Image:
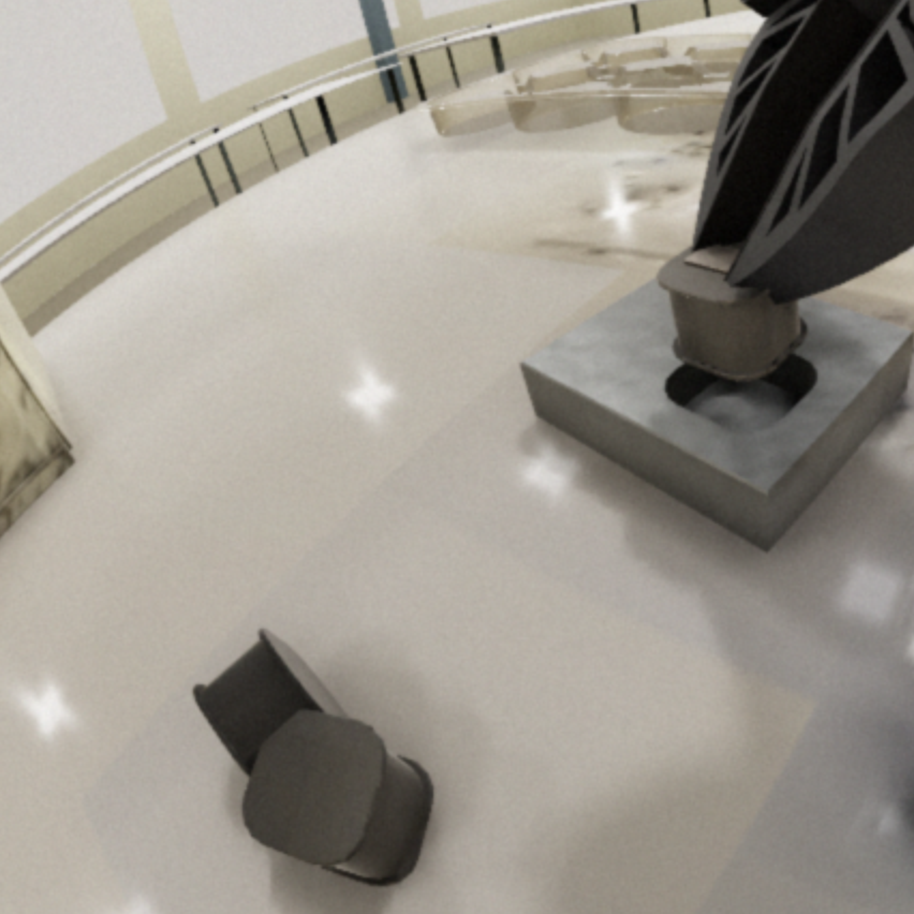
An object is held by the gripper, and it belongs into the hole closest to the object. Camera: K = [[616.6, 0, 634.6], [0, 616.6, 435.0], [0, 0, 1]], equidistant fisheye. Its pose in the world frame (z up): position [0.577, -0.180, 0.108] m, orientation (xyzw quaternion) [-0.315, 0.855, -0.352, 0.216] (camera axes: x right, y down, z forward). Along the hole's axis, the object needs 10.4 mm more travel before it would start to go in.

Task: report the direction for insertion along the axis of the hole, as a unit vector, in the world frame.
[0.00, 0.00, -1.00]

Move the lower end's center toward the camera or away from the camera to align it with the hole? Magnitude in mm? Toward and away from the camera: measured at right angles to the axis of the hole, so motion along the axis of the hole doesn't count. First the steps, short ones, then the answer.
Lower end at (740, 339), hole at (741, 379)
Gap along the axis ≈ 10.4 mm
Pushed straight in, it lands at (742, 375)
Its miss has a component of 3.8 px away from the camera
Scale that way ≈ 2.53 px/mm
Offset = 3.8 / 2.53 = 1.5 mm
Answer: Toward, 1.5 mm

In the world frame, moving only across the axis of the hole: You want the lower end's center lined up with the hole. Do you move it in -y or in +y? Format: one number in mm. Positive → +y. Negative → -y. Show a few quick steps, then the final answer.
Move right ≈ -0.3 mm, along [-0.79, -0.62, 0.00]
Move away from the camera ≈ -1.5 mm, along [0.62, -0.79, 0.00]
y: -0.3 × -0.62 + -1.5 × -0.79 = 1.4 mm
Answer: 1.4

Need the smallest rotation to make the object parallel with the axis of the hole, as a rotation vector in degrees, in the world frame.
[4, -2, 0]

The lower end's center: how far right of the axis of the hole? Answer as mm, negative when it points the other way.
0.3

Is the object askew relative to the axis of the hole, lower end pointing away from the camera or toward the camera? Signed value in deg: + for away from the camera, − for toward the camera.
2

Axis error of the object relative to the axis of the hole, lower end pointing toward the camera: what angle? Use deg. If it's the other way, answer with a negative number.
-2

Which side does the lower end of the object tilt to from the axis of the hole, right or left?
Right

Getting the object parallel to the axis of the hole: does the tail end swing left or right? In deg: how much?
Right, 4°

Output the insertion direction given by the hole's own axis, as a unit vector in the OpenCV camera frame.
[0.15, 0.74, 0.66]
